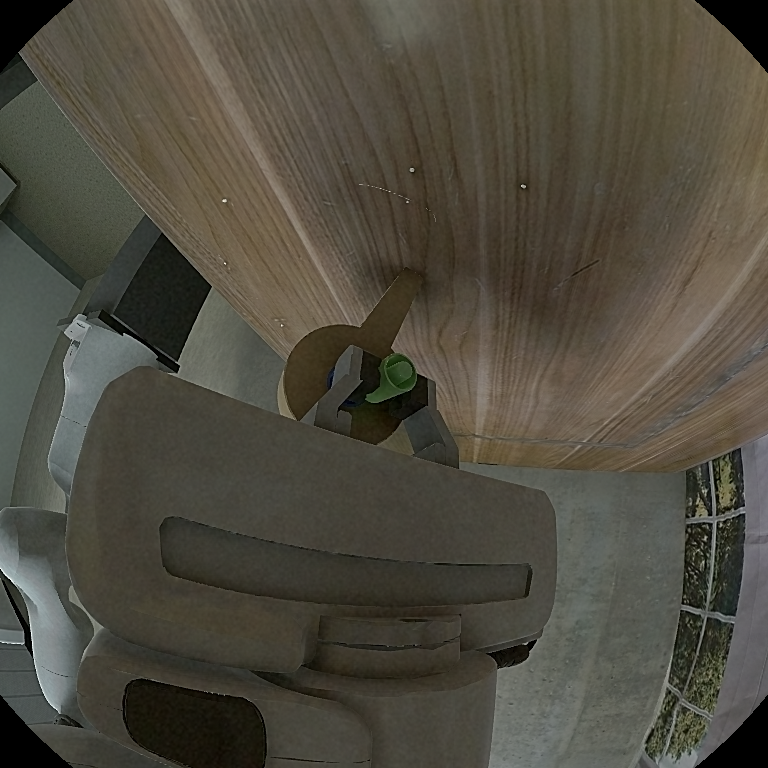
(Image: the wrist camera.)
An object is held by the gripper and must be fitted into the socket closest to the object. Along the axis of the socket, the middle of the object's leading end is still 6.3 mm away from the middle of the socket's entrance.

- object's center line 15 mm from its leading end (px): (389, 378)
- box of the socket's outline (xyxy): [329, 364, 368, 403]
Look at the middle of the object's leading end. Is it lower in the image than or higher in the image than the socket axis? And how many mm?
2.4 mm lower
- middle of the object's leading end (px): (372, 387)
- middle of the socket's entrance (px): (349, 384)
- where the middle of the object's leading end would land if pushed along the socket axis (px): (367, 390)
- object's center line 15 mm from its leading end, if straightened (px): (384, 378)
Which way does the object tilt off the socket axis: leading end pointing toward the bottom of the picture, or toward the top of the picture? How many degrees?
2 degrees down
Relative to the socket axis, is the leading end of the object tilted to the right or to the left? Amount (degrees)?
10 degrees left
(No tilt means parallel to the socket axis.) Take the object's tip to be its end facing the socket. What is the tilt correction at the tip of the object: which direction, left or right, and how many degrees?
Right, 10°
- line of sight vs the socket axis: 24 degrees
